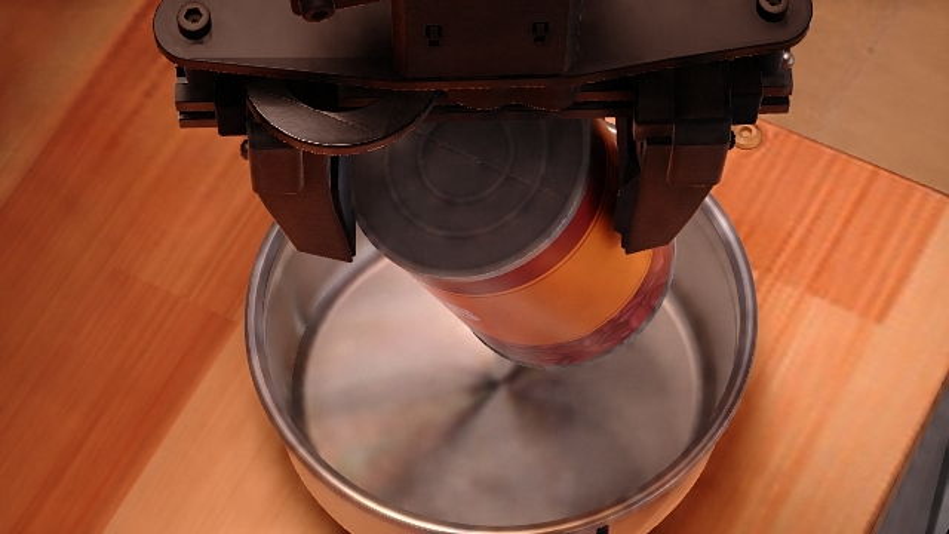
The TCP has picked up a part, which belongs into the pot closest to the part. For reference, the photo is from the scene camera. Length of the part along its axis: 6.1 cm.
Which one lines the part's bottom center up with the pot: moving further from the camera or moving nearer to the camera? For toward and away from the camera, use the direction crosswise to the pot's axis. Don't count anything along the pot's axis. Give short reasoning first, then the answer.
Bottom at (563, 257), pot at (499, 310)
Gap along the axis ≈ 10.1 mm
Pushed straight in, it lands at (562, 286)
Its miss has a component of 24.4 px further from the camera
Scale that way ≈ 4.42 px/mm
Offset = 24.4 / 4.42 = 5.5 mm
Answer: Nearer

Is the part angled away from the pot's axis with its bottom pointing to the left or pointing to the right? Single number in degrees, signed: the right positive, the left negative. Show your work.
Bottom at (563, 257)
50 mm back along its center line: (484, 174)
If it were straight, that would be at (567, 103)
The difference has a component of 81.6 px to the left
At about 5.73 px/mm, that's 81.6 / 5.73 = 14.2 mm
Its back end leans asin(14.2 / 50) = 16° that way, so its bottom points to the right
Answer: 16

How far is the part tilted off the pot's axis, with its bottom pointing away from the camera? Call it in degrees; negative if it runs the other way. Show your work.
Bottom at (563, 257)
50 mm back along its center line: (484, 174)
If it were straight, that would be at (567, 103)
The difference has a component of 59.7 px nearer to the camera
At about 4.69 px/mm, that's 59.7 / 4.69 = 12.7 mm
Its back end leans asin(12.7 / 50) = 15° that way, so its bottom points further from the camera
Answer: 15

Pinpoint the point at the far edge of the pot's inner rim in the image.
(503, 112)

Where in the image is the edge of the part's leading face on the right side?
(677, 248)

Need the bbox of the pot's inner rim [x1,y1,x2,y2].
[259, 114, 738, 523]

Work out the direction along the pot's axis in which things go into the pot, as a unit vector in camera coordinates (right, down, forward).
[0.01, 0.54, 0.84]

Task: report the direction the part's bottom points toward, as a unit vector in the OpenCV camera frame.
[0.30, 0.29, 0.91]

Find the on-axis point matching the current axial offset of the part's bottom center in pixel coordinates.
(499, 281)
